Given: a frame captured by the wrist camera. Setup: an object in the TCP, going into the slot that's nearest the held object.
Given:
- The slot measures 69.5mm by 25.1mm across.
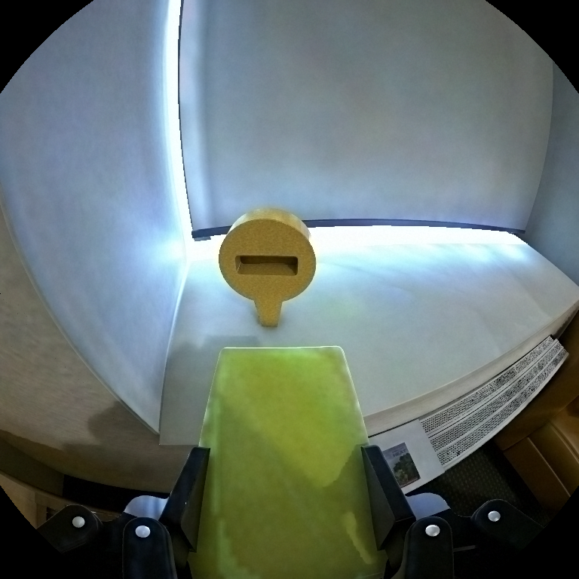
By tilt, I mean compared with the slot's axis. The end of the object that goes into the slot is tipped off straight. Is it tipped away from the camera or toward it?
away

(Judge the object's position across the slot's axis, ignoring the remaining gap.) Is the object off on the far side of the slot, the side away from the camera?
No

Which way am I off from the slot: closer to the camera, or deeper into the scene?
Closer to the camera.

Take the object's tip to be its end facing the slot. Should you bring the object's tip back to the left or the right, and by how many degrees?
The right, 3°

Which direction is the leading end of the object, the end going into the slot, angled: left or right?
left

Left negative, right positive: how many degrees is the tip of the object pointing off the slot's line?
-3°

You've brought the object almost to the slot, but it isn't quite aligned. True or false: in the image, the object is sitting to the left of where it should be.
False
